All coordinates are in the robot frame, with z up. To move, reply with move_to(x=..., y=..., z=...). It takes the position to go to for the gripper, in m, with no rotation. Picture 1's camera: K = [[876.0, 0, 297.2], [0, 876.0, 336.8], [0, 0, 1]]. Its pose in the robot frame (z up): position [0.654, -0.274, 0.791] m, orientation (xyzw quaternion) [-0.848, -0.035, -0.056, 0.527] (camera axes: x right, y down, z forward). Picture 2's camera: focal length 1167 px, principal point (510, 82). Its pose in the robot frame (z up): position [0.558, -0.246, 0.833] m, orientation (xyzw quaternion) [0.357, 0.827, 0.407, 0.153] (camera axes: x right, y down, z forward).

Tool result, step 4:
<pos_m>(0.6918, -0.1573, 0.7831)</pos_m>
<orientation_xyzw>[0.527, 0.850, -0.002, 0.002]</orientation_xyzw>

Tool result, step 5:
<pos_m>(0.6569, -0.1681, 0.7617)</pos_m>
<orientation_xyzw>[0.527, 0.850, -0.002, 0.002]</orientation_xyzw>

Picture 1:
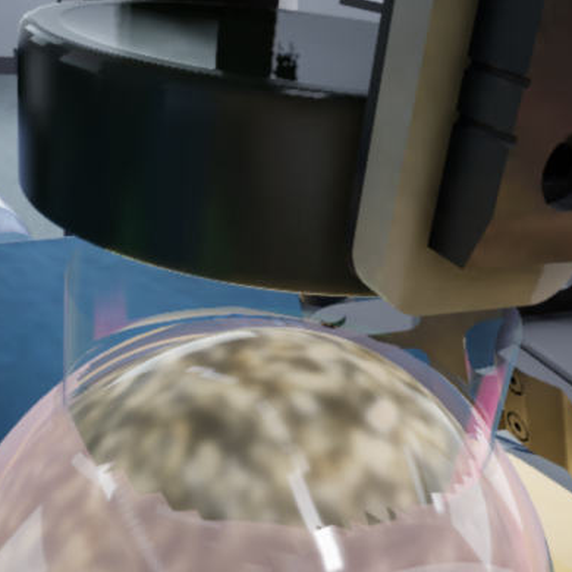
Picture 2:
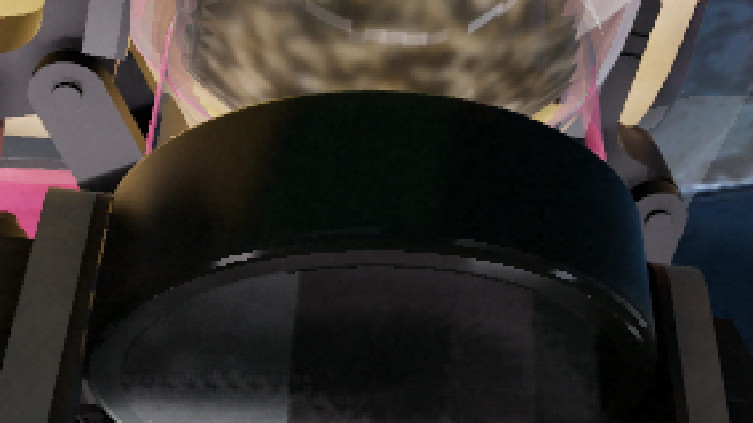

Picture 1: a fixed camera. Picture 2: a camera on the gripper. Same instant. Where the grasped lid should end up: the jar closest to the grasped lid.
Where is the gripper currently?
(0.6569, -0.1681, 0.7617)
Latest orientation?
[0.527, 0.850, -0.002, 0.002]
